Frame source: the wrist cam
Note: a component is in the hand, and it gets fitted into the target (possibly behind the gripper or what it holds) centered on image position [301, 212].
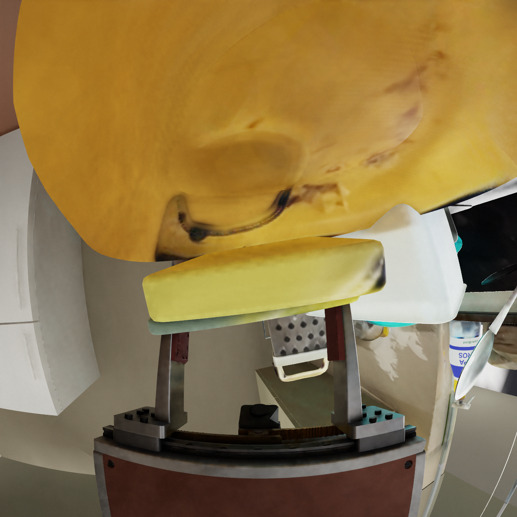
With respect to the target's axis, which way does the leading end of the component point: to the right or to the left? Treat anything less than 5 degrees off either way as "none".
none
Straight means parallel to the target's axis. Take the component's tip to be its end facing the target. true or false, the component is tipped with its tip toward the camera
true
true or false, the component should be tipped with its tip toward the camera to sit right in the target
false
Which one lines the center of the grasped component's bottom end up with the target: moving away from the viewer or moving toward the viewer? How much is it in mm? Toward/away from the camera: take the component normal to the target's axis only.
Toward, 11.4 mm
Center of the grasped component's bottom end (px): (259, 248)
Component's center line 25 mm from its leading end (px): (266, 293)
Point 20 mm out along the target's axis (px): (308, 252)
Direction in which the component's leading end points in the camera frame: [-0.16, -0.98, -0.09]
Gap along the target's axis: 12.9 mm
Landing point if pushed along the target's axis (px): (256, 224)
